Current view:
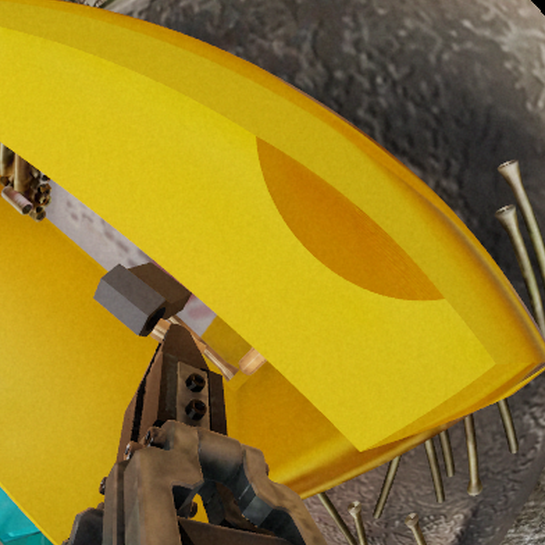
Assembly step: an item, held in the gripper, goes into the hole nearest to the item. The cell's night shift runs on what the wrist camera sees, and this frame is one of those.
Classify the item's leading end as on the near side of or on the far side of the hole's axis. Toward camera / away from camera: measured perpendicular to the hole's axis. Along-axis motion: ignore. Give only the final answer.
near side
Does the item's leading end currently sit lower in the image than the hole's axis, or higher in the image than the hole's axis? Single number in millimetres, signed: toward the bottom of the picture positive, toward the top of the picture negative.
2
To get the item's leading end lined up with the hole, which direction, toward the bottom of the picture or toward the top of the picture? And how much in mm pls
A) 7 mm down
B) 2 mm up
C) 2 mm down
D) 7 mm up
B
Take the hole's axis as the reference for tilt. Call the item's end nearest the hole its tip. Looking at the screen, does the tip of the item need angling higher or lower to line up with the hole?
Higher
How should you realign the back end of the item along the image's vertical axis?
Tilt it down
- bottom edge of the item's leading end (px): [150, 336]
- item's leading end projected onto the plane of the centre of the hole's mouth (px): [149, 322]
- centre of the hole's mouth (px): [155, 319]
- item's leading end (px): [155, 327]
